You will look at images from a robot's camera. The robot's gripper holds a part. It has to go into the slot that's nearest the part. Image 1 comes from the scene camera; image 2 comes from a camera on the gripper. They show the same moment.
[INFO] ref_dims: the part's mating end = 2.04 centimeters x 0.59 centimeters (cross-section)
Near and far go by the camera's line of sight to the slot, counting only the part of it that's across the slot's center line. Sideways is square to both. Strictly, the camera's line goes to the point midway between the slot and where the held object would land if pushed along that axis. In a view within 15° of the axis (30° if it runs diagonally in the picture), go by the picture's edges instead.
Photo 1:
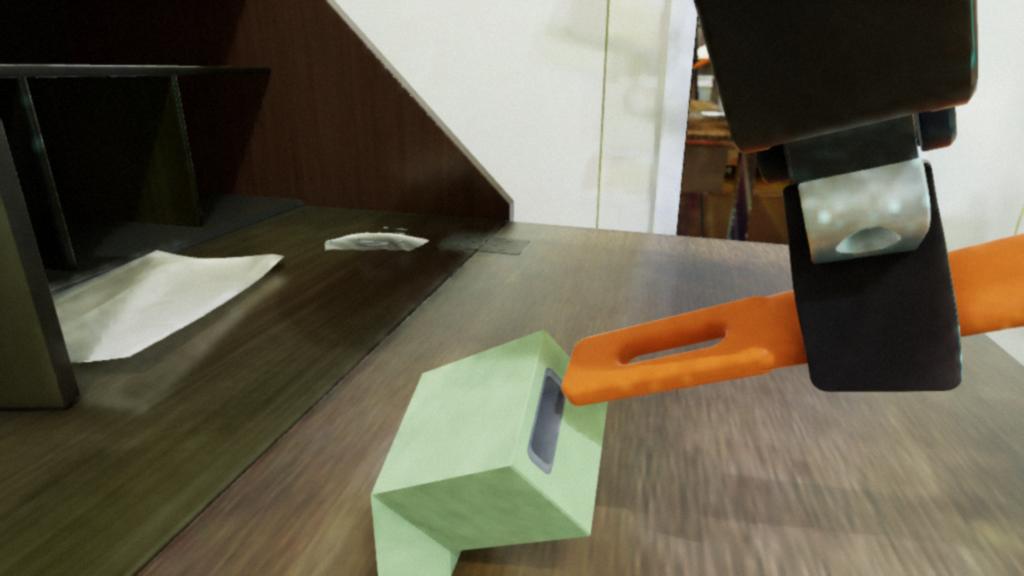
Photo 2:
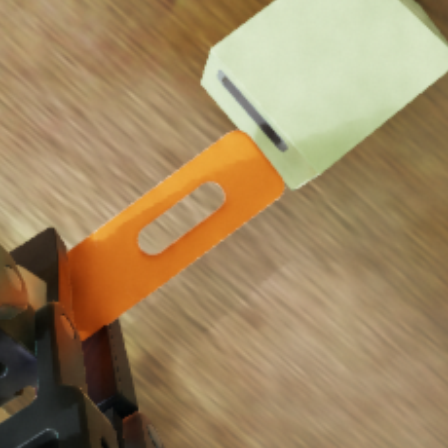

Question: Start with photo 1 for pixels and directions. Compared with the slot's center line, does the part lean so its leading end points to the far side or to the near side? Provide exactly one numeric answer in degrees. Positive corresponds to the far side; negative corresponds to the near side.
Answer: -2
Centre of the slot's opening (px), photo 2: (250,110)
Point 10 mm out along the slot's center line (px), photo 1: (582,409)
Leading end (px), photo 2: (264,155)

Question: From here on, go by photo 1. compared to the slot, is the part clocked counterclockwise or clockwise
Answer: clockwise

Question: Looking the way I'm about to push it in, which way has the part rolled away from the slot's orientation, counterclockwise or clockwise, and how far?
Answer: Clockwise, 6°.

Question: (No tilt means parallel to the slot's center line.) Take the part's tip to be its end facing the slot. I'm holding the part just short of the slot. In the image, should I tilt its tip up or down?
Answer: Down

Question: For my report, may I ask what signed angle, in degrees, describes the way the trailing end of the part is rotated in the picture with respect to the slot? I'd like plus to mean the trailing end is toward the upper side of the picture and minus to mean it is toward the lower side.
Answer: -4°
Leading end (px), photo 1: (570,373)
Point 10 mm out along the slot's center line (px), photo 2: (222,132)

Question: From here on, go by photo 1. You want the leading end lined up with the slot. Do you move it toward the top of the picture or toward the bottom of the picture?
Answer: Down

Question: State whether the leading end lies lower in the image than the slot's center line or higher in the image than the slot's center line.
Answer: Higher
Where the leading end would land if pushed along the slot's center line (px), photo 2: (281,142)

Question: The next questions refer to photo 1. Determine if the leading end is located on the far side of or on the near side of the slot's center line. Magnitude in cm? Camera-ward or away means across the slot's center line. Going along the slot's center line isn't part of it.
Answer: Far side, 0.68 cm

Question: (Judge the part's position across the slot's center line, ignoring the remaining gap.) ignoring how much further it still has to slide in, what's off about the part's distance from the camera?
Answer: it's too far
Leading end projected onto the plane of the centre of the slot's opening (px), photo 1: (552,378)
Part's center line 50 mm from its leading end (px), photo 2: (109,272)
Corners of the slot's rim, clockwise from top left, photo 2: (224,74), (282,140), (277,146), (221,82)
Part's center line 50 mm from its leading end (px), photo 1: (777,328)
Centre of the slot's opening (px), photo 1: (548,418)
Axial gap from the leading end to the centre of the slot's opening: 0.56 cm

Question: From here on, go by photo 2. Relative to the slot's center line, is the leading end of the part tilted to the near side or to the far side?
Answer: Near side

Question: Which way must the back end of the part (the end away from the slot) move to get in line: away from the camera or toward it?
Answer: Toward it
